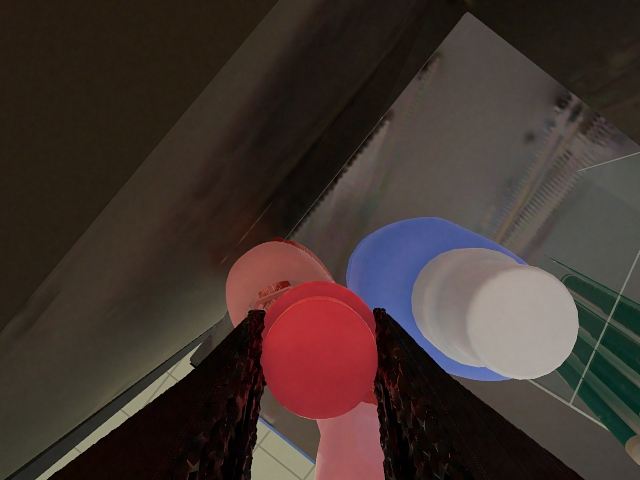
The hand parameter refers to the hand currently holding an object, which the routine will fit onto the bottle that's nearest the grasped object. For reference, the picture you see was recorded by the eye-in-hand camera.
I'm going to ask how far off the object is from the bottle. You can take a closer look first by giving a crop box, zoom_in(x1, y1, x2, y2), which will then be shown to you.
zoom_in(160, 160, 440, 440)
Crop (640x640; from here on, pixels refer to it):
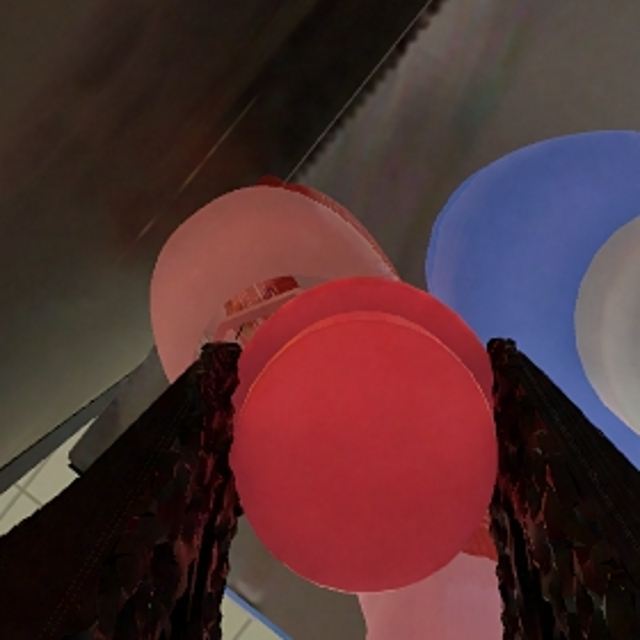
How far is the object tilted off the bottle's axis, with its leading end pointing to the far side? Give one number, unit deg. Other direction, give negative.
5.1
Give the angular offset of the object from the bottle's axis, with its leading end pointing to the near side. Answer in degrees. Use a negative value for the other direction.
-5.1
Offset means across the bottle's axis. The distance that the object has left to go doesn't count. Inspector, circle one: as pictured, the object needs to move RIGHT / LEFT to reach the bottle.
Left
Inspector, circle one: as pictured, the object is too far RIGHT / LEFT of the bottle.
Right
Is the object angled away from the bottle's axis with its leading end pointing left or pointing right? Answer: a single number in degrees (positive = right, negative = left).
1.1
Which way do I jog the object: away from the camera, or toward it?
away
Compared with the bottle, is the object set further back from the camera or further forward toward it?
Further forward
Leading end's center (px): [364, 406]
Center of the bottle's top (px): [292, 398]
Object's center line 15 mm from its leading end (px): [365, 430]
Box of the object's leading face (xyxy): [236, 276, 492, 541]
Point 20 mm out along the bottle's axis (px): [278, 443]
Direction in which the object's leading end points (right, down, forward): [-0.01, 0.12, 0.99]
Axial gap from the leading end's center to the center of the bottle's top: 4.8 mm
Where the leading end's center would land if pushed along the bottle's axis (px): [363, 397]
